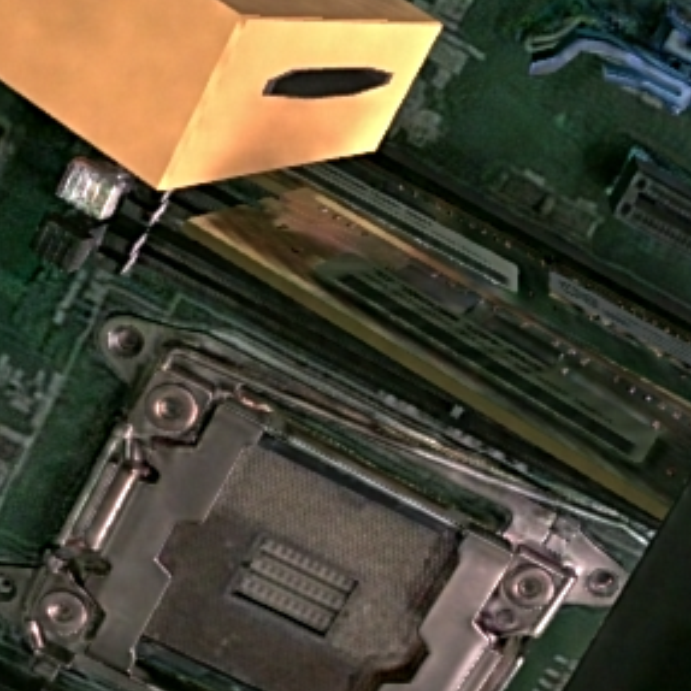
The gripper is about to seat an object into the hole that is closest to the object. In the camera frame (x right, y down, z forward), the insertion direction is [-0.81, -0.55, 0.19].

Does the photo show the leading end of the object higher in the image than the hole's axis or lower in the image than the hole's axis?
lower
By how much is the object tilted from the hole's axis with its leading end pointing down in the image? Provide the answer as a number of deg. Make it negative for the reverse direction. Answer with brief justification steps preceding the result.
Leading end at (249, 206)
50 mm back along its center line: (617, 423)
If it were straight, that would be at (600, 449)
The difference has a component of 31.0 px up in the image
At about 9.01 px/mm, that's 31.0 / 9.01 = 3.4 mm
Its rear end leans asin(3.4 / 50) = 4° that way, so its leading end points down in the image
Answer: 4
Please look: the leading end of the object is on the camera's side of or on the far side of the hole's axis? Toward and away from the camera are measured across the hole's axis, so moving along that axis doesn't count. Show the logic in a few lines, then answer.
Leading end at (249, 206), hole at (334, 82)
Gap along the axis ≈ 1.8 mm
Pushed straight in, it lands at (237, 198)
Its miss has a component of 15.8 px towards the camera
Scale that way ≈ 3.04 px/mm
Offset = 15.8 / 3.04 = 5.2 mm
Answer: camera's side
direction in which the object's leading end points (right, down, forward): [-0.85, -0.49, 0.18]
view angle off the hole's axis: 69°
